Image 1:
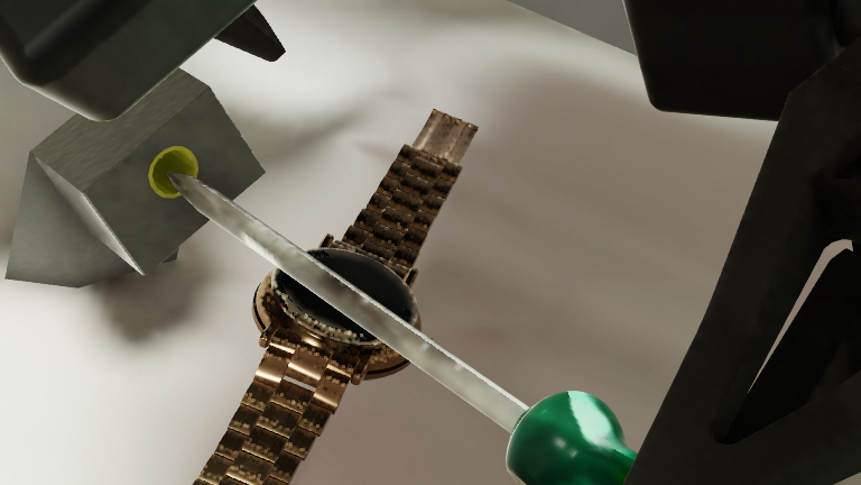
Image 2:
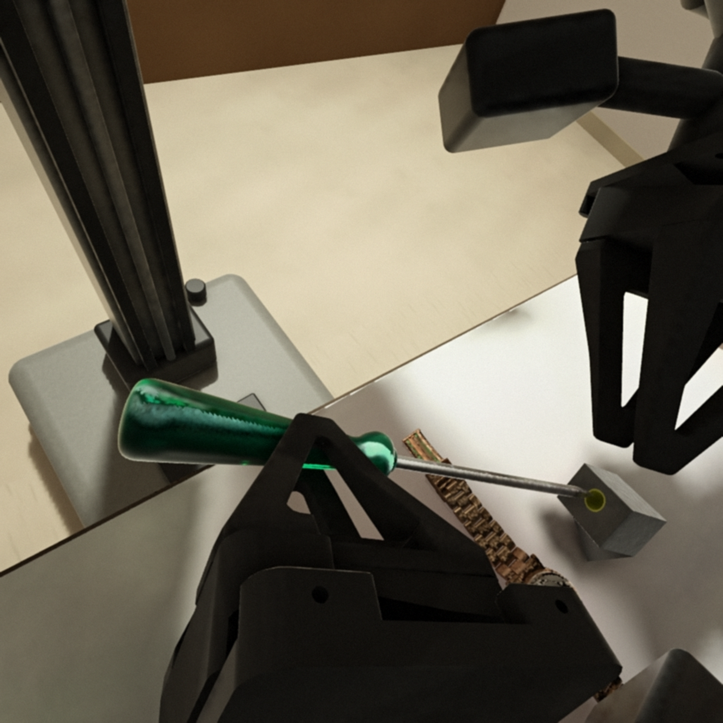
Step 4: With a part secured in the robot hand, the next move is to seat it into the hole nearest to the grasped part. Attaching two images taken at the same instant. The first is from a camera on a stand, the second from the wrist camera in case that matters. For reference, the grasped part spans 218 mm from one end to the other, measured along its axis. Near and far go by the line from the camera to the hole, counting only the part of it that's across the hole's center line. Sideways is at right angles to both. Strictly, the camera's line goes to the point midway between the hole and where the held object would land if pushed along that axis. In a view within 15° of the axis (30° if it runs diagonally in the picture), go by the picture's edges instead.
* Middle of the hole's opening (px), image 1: (173, 172)
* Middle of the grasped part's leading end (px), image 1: (168, 173)
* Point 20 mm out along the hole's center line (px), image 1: (217, 203)
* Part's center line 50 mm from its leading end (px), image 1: (302, 267)
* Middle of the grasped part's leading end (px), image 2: (592, 494)
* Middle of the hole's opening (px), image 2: (594, 500)
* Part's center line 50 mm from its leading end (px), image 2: (519, 482)
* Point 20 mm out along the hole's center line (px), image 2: (568, 491)
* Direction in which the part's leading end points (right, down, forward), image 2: [0.89, 0.23, 0.39]
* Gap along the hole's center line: 1.9 mm
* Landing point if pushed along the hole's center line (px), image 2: (595, 495)
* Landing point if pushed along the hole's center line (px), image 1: (164, 170)

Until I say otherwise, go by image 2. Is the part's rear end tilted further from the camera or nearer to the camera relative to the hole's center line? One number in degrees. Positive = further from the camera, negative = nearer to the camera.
1

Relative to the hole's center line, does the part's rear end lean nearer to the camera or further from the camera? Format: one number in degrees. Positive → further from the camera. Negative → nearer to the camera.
1

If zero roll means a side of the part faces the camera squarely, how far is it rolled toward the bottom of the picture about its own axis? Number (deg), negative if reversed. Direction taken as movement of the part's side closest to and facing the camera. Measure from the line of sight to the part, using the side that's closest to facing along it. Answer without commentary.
30

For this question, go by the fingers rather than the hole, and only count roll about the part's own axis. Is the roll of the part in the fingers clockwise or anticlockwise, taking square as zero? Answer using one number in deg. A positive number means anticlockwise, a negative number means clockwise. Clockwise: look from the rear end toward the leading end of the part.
12

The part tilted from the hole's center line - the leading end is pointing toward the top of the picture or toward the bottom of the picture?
Up

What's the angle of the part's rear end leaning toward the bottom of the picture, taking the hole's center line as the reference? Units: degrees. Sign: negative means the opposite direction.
6
